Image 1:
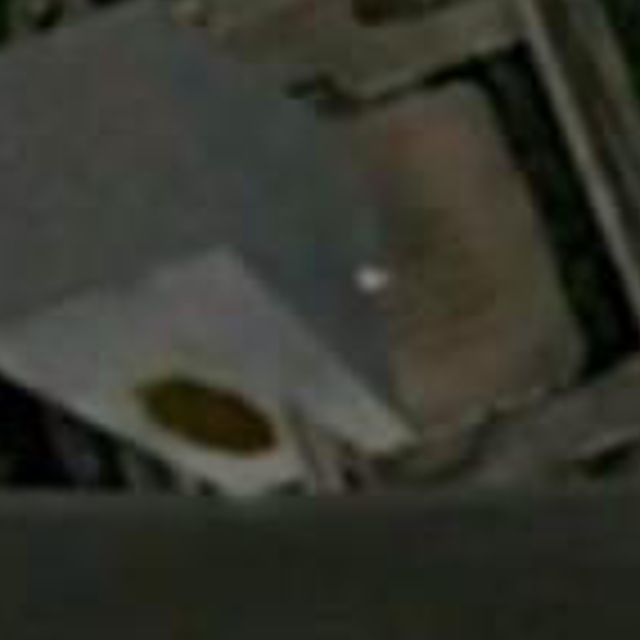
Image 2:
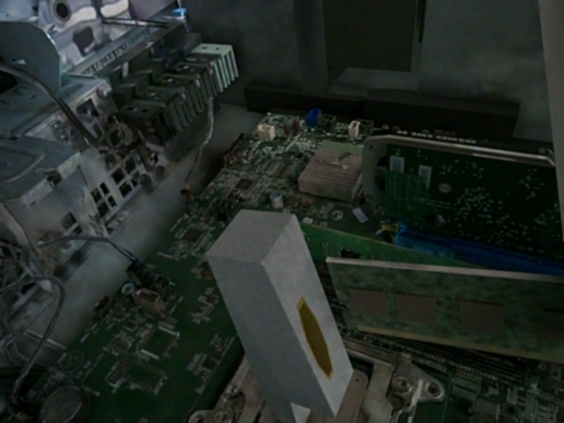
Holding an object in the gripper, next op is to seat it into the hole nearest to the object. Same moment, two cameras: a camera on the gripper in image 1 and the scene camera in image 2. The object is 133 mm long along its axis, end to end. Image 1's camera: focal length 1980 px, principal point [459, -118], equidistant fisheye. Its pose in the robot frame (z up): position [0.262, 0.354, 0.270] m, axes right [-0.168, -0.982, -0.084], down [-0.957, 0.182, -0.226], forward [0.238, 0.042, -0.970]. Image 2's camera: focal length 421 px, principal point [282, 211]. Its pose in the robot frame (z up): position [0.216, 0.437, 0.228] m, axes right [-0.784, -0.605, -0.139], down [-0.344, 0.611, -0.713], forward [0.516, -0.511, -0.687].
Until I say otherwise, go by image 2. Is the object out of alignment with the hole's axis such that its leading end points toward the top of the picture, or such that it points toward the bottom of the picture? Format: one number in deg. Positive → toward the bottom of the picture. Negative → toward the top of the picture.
+4

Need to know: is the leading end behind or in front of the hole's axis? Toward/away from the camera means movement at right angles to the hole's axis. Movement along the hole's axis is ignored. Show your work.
Image 2: leading end at [338, 295], hole at [317, 342]
Image 1: leading end at [320, 428], hole at [215, 421]
Let g be the gap along the axis, d the offset away from image 2's camera, and s the offset downward in image 2
s ≈ -14.9 mm
In image 2 it looks 3.0 mm out along the axis: 0.91 g + 0.42 d + 0.03 s = 3.0
In image 1 it looks 7.4 mm across the axis (right is positive): 0.68 d - 0.74 s = 7.4
Solving: g = 6.2 mm, d = -5.3 mm
Answer: in front

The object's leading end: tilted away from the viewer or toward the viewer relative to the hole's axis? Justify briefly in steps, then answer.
If it were straight, the object would be seen about 67° from end-on
It's seen about 71° from end-on
Its rear end leans 71 - 67 = 4° away from the viewer, so its leading end points toward the viewer
Answer: toward

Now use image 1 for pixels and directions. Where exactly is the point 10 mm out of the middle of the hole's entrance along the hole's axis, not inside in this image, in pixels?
[252, 534]

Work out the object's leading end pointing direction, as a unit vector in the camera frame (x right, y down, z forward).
[-0.42, -0.81, 0.40]

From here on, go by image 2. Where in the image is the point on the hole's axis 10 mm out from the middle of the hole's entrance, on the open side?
[347, 350]

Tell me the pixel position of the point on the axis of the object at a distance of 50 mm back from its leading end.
[532, 319]

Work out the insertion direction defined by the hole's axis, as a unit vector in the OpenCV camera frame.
[-0.84, -0.07, 0.53]

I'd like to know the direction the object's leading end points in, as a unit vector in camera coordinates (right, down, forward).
[-0.89, -0.03, 0.46]

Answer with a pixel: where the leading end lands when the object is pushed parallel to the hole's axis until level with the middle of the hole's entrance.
[319, 291]

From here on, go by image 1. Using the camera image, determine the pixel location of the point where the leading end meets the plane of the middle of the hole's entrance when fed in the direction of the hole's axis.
[295, 353]
